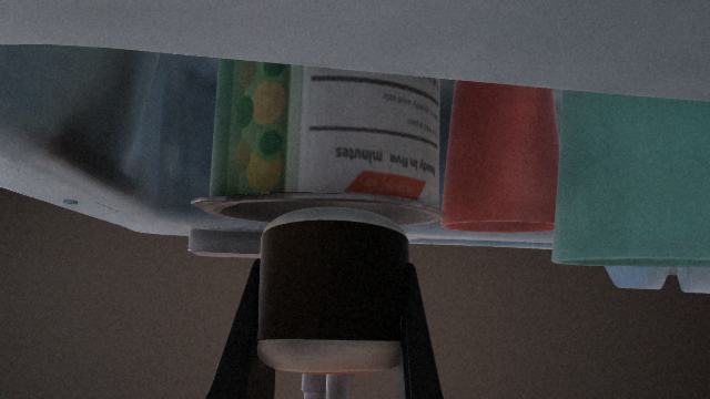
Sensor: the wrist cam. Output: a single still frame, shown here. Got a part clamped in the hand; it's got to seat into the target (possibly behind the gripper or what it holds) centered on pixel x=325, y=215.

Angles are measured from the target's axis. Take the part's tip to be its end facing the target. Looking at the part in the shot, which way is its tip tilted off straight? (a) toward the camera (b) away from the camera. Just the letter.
b
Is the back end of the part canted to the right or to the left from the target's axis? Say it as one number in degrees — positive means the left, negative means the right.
-1
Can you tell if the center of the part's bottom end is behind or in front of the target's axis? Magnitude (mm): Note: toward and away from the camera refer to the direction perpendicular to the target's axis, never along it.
Can't tell exactly from this view: probably between 35.0 mm in front and 23.0 mm in front. A closer look or another angle would help.
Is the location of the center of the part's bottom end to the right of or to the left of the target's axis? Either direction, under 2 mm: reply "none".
right
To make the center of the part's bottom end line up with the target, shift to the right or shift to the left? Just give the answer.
left
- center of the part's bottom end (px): [336, 221]
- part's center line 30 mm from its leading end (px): [333, 358]
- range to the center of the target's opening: 15.6 cm
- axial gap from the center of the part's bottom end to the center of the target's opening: 4.7 mm
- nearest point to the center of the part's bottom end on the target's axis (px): [324, 231]
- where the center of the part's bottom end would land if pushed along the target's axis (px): [337, 201]
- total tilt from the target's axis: 10°
